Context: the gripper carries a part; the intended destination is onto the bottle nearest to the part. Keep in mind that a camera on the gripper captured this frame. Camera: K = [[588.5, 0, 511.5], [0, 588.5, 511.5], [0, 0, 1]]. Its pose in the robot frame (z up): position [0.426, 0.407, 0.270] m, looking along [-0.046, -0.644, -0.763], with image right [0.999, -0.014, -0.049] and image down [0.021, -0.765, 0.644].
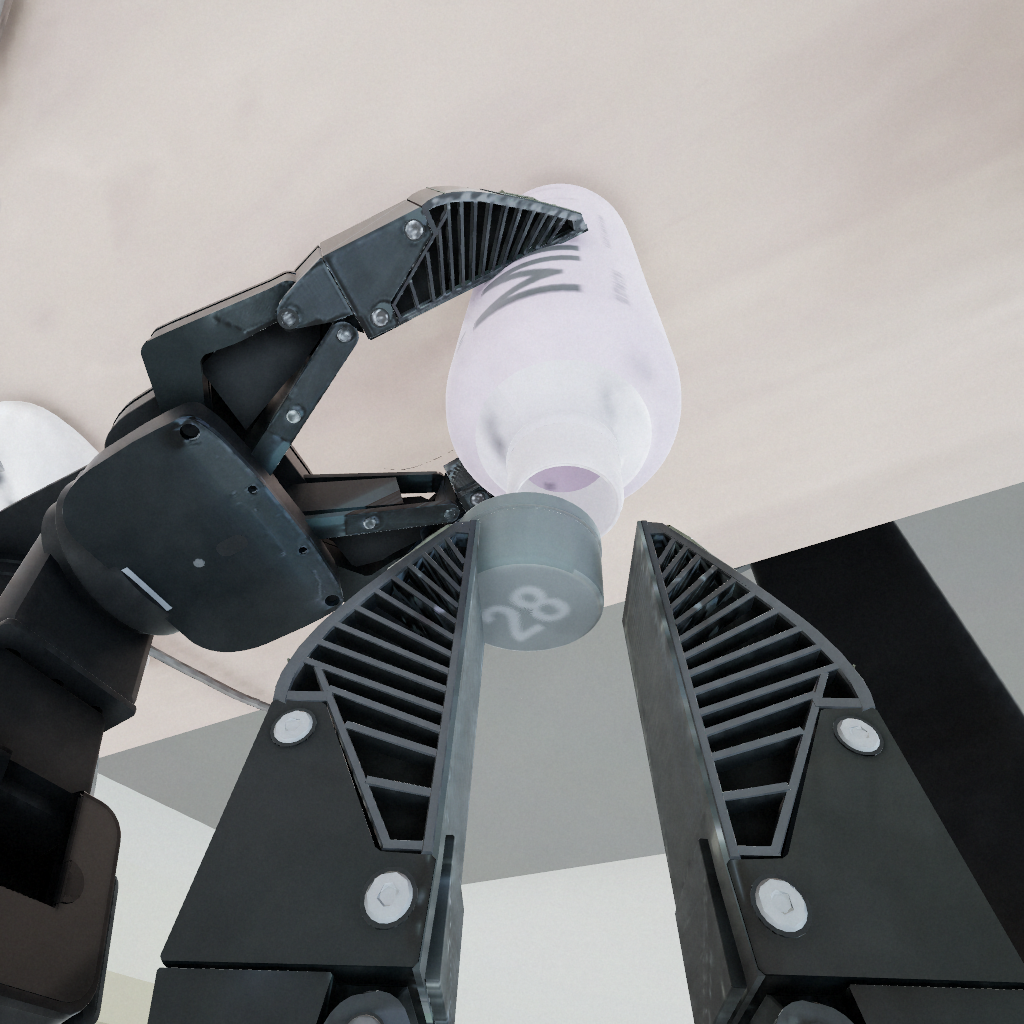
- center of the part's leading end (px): [526, 544]
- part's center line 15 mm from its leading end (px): [525, 602]
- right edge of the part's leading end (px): [600, 543]
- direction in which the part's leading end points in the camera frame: [0.03, -0.71, 0.71]
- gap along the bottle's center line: 7.6 mm
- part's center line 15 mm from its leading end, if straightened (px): [524, 598]
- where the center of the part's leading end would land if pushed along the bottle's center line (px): [527, 520]
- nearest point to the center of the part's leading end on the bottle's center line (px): [565, 531]
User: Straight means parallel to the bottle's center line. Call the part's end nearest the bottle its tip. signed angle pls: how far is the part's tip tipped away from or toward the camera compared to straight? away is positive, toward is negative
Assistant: -5°
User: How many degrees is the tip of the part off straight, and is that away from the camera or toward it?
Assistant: 5°, toward the camera
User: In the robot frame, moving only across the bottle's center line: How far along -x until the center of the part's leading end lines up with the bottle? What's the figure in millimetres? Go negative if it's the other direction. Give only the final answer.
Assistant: -7.9
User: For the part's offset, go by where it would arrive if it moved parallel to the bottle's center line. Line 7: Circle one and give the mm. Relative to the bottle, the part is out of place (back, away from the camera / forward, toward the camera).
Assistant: Back, away from the camera, 3.7 mm
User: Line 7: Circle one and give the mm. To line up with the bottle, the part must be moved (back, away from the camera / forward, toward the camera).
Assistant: Forward, toward the camera, 3.7 mm
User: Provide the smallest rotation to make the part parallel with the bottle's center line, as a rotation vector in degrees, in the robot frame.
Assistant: [-5, -1, 0]
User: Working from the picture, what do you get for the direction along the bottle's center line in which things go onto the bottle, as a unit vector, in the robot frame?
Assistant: [0.00, 0.00, -1.00]
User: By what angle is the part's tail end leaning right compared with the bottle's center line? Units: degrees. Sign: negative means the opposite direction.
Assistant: +1
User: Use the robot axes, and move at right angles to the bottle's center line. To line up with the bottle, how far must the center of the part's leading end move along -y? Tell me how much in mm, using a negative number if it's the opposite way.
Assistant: -3.8
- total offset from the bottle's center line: 8.8 mm
